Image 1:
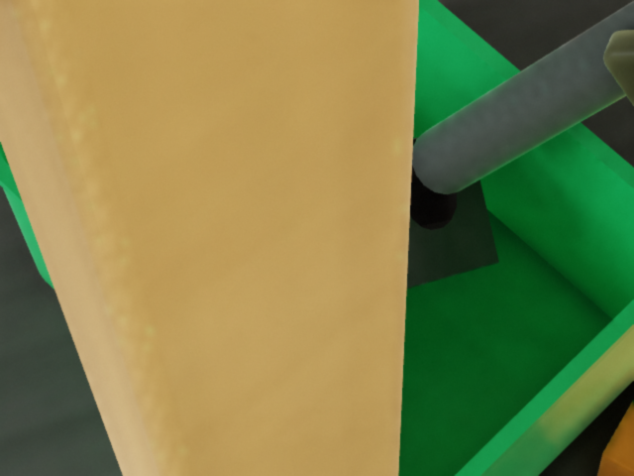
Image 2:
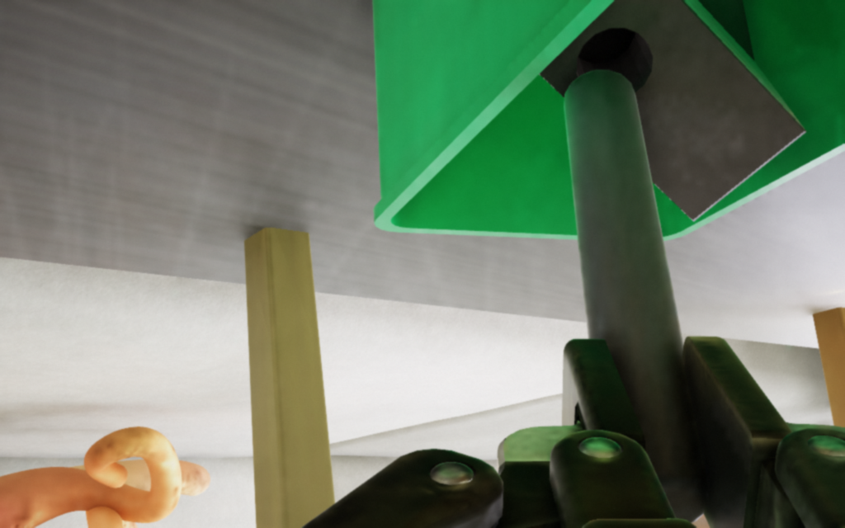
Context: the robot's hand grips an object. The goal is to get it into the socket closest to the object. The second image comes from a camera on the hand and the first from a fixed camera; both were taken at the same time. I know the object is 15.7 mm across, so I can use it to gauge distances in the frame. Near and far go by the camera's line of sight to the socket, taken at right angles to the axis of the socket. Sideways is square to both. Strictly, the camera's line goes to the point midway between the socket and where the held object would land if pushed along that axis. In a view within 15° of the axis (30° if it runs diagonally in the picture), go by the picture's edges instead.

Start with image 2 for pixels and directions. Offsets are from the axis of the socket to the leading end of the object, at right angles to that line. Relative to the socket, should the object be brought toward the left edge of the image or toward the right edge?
It should be brought toward the right edge.
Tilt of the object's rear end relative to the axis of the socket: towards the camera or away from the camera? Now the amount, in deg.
Away, 13°
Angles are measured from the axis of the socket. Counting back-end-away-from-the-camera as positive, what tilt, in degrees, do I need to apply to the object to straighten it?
-13 degrees
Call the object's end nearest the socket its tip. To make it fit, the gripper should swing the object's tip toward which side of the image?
Left
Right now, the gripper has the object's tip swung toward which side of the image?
Right
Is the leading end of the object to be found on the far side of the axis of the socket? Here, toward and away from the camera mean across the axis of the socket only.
Yes
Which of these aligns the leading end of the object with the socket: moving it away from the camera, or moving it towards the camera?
Towards
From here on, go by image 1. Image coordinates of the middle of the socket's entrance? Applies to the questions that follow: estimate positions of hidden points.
(429, 193)
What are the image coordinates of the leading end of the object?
(438, 163)
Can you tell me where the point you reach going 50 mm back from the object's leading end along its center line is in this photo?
(553, 94)
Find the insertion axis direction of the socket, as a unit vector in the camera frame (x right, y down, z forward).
[-0.63, 0.13, 0.76]
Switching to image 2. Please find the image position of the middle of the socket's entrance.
(614, 64)
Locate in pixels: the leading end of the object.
(598, 95)
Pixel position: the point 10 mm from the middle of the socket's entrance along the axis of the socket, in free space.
(620, 80)
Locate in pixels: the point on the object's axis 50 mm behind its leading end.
(621, 251)
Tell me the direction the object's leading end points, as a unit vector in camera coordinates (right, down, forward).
[0.04, -0.71, 0.70]
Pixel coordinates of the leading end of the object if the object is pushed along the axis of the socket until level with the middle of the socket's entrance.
(595, 86)
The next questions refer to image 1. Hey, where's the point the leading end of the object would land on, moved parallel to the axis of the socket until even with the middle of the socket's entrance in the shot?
(421, 167)
